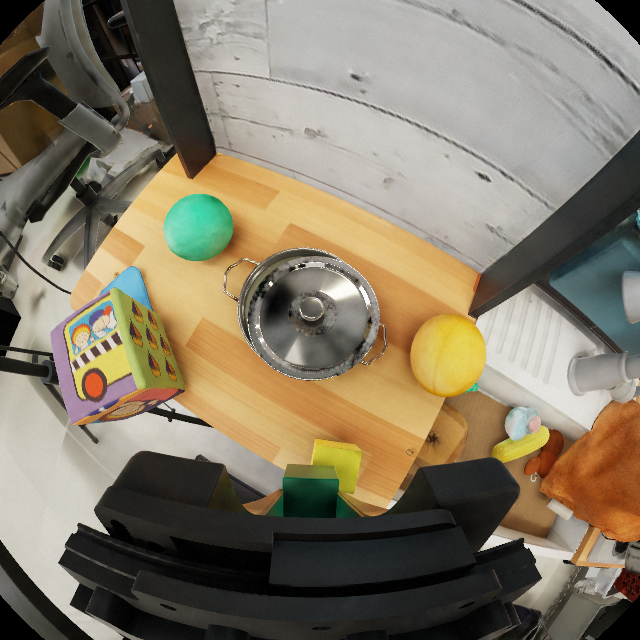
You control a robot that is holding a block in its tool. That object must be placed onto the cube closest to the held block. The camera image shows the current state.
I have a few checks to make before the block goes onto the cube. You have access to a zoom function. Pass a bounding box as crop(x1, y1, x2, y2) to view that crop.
crop(230, 400, 410, 580)
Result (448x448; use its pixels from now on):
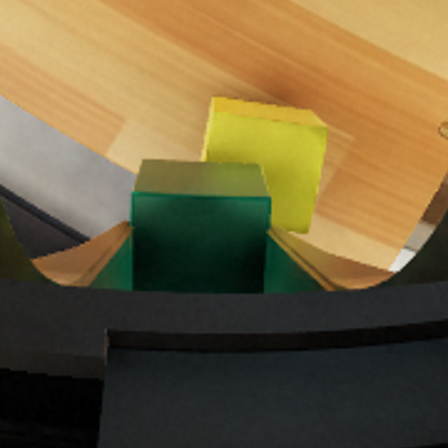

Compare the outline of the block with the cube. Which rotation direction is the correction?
Clockwise

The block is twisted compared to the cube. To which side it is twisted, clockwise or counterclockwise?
Counterclockwise

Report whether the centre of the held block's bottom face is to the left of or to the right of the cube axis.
Left

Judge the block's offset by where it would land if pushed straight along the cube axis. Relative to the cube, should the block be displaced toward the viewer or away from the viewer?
Toward the viewer

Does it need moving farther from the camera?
No.

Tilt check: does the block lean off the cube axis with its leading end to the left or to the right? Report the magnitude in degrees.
Left, 0.4°
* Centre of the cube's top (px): (262, 175)
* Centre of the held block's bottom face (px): (199, 214)
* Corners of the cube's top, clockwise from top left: (213, 110), (330, 127), (309, 235), (193, 220)
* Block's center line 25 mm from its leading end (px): (198, 251)
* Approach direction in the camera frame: [-0.02, 0.25, 0.97]
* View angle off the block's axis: 19.4°
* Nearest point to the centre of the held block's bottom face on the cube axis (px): (263, 179)
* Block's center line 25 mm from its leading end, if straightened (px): (197, 249)
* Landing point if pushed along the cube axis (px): (199, 210)
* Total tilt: 1.4°
